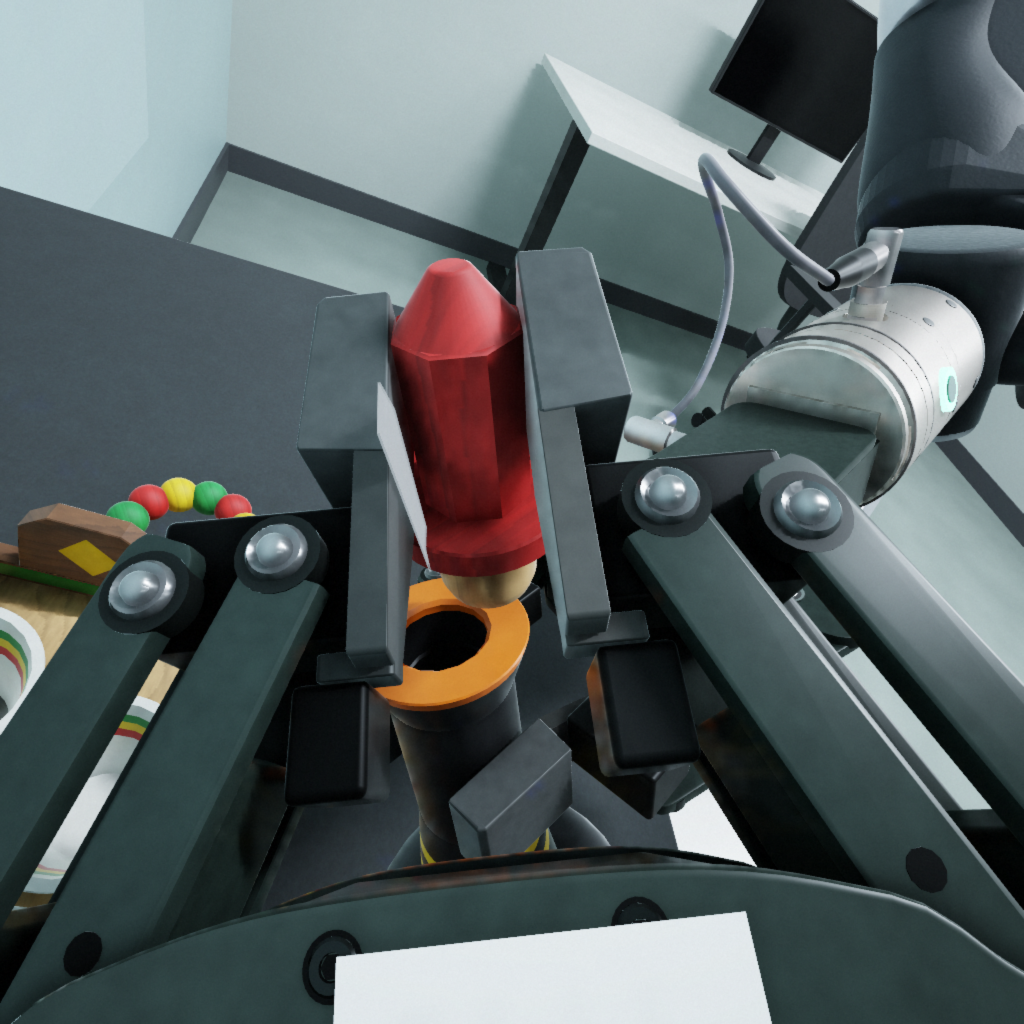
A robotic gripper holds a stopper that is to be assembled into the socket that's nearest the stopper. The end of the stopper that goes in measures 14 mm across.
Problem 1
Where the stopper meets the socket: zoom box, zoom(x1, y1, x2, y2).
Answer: zoom(130, 190, 760, 820)
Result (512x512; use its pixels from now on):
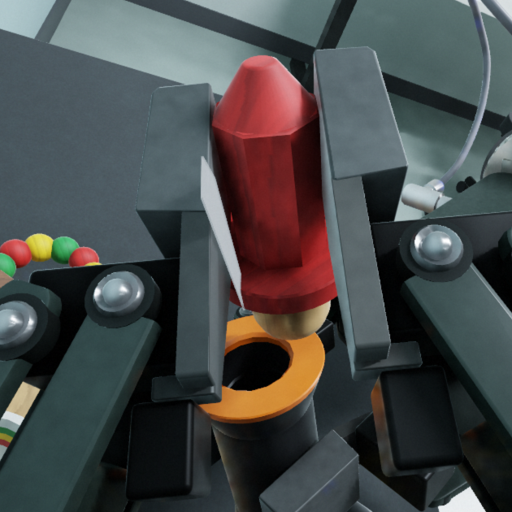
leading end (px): [292, 312]
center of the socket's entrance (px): [251, 359]
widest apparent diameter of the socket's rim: 79 px
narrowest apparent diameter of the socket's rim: 52 px
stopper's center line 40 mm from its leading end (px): [265, 105]
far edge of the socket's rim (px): [248, 334]
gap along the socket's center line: 9 mm
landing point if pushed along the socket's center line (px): [297, 349]
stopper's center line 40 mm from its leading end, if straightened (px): [258, 83]
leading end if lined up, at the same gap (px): [243, 322]
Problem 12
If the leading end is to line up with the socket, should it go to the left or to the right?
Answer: left
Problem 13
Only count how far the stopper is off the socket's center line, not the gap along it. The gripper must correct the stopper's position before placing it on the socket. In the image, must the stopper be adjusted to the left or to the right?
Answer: To the left
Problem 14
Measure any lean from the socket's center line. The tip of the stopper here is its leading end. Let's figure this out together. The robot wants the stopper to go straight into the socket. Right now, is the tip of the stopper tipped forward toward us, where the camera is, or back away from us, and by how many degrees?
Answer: Back away from us, 13 degrees.
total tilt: 13°
